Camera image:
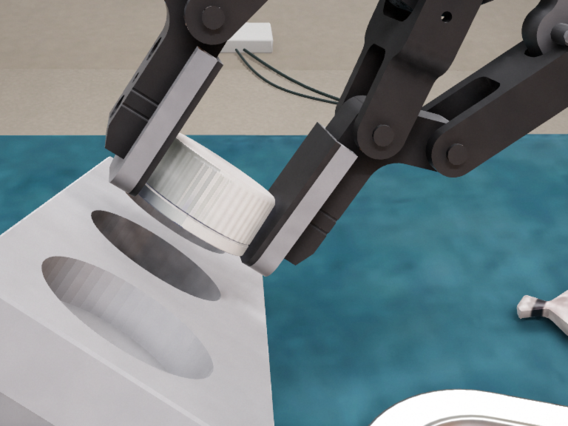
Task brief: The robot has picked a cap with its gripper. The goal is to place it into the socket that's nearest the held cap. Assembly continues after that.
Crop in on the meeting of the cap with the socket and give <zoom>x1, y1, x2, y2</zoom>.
<zoom>40, 120, 300, 380</zoom>
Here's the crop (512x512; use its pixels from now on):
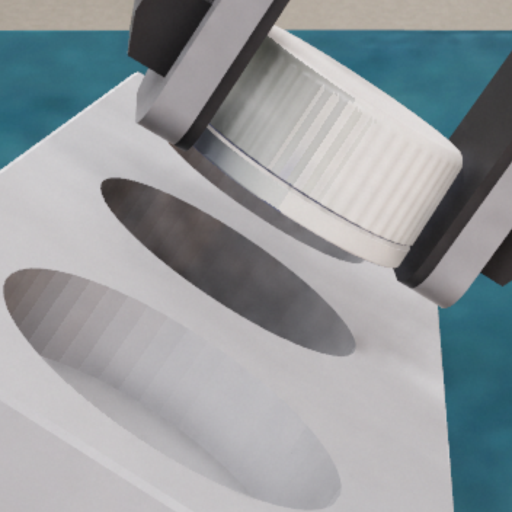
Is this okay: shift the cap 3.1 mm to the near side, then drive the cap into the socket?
No. That move goes the wrong way. Move the cap 3.1 mm to the far side. Then slide it straight in.
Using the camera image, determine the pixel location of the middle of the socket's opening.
[230, 265]
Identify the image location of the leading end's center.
[289, 195]
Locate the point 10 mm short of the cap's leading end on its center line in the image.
[333, 129]
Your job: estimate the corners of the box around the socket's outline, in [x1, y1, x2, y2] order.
[101, 177, 355, 356]
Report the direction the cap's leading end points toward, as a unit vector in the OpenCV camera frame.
[-0.56, 0.83, 0.08]
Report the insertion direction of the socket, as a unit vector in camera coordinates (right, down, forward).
[-0.57, 0.81, 0.11]
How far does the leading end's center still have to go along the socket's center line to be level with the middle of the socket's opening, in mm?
12.3 mm
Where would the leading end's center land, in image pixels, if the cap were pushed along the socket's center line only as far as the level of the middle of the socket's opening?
[234, 274]
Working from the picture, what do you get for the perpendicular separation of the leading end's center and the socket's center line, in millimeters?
3.3
